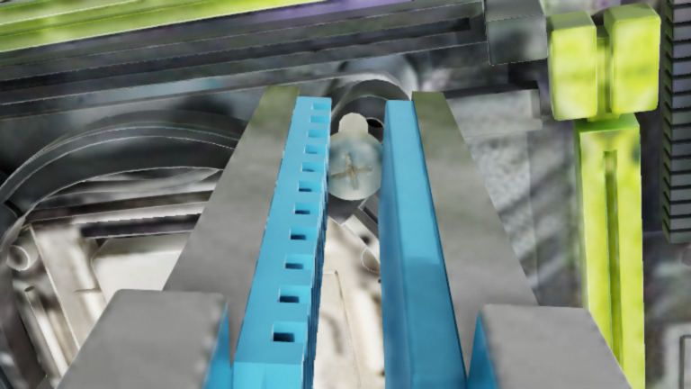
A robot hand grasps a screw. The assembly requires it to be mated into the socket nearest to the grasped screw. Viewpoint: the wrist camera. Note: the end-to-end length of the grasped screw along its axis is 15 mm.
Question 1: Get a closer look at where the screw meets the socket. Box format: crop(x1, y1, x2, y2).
crop(260, 20, 430, 190)
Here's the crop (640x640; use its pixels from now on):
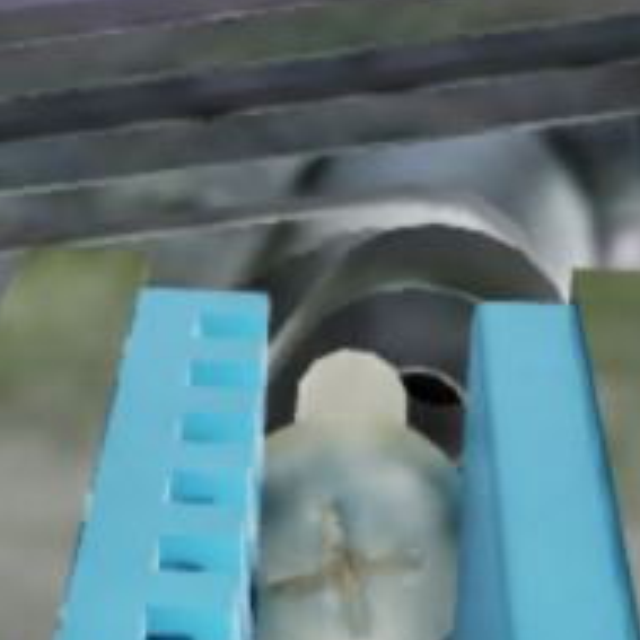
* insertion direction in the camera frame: [0.16, -0.45, 0.88]
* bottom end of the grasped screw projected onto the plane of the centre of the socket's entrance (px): (383, 319)
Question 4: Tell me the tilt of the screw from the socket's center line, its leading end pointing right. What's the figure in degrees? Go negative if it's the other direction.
-7
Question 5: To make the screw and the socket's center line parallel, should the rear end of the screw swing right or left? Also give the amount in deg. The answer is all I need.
left, 7 degrees
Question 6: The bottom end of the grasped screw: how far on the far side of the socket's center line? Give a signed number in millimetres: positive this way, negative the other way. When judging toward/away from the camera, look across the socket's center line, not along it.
-3.6
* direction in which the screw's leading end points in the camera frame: [0.02, -0.44, 0.90]
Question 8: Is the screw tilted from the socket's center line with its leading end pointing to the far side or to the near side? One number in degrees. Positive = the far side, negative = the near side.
3
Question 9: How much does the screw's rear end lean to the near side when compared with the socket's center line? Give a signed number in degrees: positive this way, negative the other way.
3
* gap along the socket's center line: 8.3 mm
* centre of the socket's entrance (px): (418, 423)
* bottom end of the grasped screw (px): (351, 397)
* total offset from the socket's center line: 4.5 mm
